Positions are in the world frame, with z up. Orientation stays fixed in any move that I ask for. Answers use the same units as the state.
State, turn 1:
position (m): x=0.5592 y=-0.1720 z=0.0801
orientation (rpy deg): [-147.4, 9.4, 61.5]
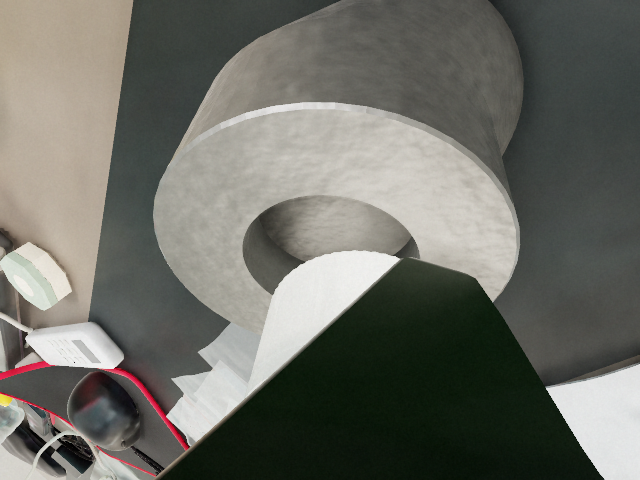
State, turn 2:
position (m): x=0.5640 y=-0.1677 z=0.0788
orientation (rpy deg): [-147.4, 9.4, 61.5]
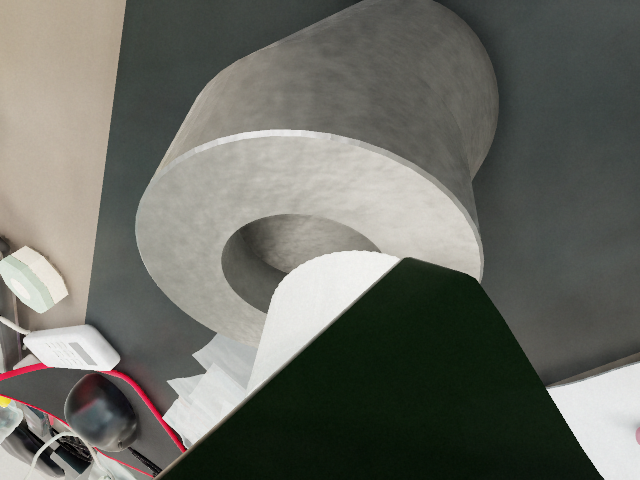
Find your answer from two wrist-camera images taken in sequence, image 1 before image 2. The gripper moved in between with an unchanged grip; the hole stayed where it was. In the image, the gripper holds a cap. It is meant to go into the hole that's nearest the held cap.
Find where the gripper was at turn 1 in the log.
x=0.5592 y=-0.1720 z=0.0801

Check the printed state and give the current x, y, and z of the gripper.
x=0.5640 y=-0.1677 z=0.0788
